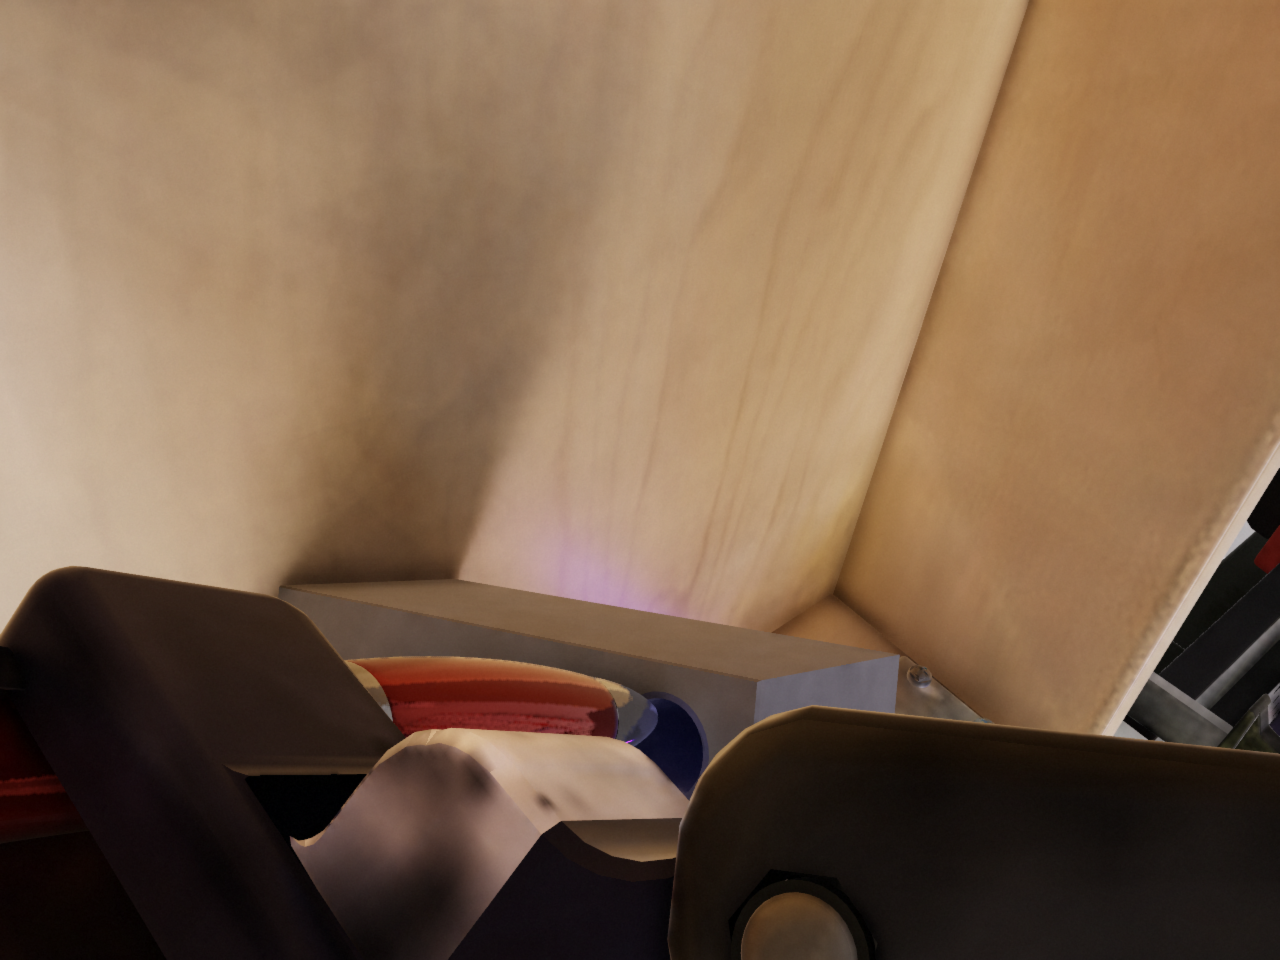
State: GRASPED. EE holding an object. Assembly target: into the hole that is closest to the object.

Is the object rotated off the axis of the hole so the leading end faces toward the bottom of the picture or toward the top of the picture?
down
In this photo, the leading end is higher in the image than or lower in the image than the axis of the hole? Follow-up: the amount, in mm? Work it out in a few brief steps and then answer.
Leading end at x=645, y=717, hole at x=660, y=749
Gap along the axis ≈ 2.0 mm
Pushed straight in, it lands at x=654, y=715
Its miss has a component of 34.3 px toward the top of the picture
Scale that way ≈ 8.39 px/mm
Offset = 34.3 / 8.39 = 4.1 mm
Answer: 4.1 mm higher
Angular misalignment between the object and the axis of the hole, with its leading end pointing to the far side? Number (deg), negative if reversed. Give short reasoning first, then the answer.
Leading end at x=645, y=717
30 mm back along its center line: x=499, y=726
If it were straight, that would be at x=472, y=752
The difference has a component of 28.9 px to the near side
At about 7.35 px/mm, that's 28.9 / 7.35 = 3.9 mm
Its back end leans asin(3.9 / 30) = 7° that way, so its leading end points to the far side
Answer: 7
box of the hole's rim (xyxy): [619, 698, 703, 800]
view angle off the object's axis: 29 degrees
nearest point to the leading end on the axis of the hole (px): x=650, y=751
